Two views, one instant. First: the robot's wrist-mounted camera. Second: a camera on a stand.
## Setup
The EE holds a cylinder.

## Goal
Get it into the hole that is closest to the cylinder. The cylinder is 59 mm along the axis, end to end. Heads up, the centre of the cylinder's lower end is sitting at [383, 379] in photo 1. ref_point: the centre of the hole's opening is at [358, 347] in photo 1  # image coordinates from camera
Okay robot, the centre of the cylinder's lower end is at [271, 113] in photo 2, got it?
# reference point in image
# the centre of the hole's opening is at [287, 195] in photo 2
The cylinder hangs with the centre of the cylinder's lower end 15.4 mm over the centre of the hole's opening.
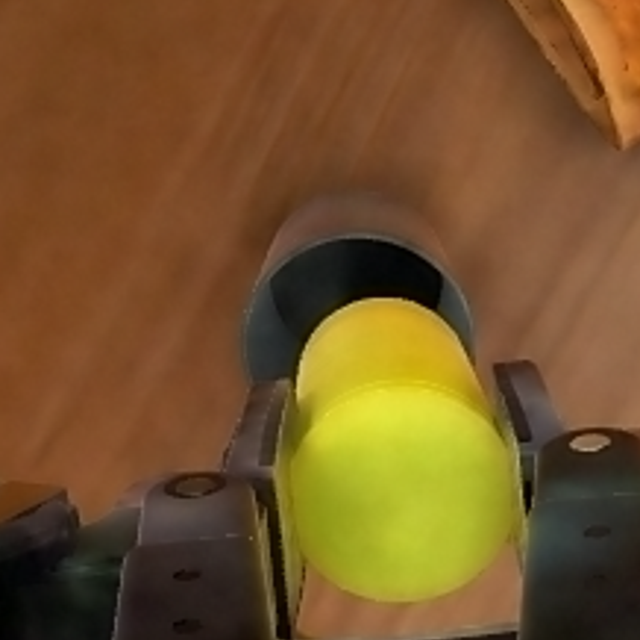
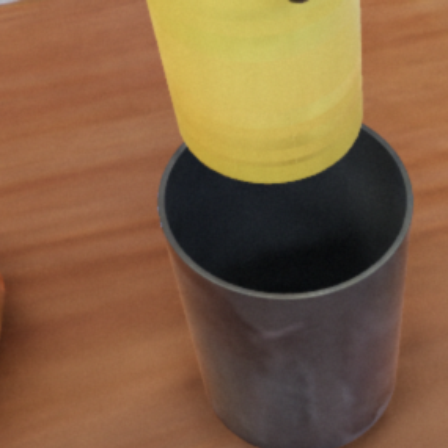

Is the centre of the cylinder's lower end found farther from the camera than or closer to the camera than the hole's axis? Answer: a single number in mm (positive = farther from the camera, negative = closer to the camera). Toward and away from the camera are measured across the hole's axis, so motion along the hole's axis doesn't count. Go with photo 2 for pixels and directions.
+4

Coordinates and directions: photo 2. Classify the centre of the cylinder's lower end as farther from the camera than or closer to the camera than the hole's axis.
farther

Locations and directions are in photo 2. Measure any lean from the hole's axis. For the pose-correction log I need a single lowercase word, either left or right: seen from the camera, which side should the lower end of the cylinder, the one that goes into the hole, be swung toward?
left

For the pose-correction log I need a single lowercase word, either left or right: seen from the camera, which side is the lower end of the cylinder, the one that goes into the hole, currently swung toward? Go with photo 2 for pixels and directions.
right

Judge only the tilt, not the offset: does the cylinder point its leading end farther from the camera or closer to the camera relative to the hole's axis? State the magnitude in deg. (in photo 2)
farther, 1 degree

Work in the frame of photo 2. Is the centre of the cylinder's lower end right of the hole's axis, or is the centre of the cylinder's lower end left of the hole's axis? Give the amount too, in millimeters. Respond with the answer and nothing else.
left, 2 mm

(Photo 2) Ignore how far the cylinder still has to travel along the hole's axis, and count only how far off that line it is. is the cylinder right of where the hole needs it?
no
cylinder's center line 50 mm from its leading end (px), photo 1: [398, 475]
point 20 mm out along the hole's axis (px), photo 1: [359, 378]
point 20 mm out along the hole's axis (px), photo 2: [281, 112]
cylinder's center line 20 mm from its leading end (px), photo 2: [258, 16]
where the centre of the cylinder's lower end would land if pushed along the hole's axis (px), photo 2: [277, 176]
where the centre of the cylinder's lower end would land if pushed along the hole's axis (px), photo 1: [381, 356]
